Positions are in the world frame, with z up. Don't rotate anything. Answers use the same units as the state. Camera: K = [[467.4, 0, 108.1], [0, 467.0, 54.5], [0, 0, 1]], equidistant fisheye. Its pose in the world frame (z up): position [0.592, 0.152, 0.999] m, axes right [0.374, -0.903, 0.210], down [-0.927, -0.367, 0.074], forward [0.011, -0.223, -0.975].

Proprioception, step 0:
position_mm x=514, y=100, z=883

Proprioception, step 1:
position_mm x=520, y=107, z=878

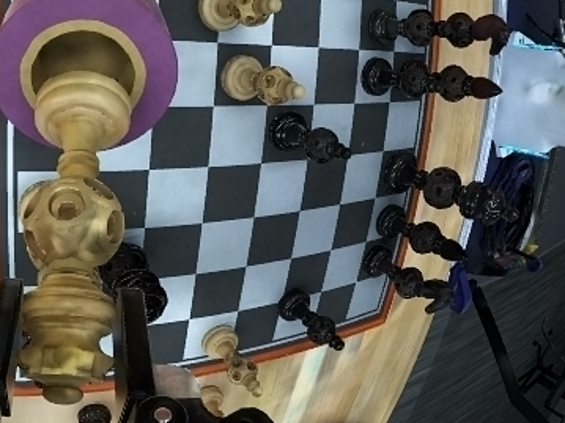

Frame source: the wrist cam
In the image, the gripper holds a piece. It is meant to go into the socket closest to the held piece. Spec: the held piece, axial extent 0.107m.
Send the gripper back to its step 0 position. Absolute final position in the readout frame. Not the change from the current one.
x=514, y=100, z=883
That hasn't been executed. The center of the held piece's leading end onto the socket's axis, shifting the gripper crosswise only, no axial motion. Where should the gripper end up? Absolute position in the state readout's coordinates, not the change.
x=524, y=110, z=880
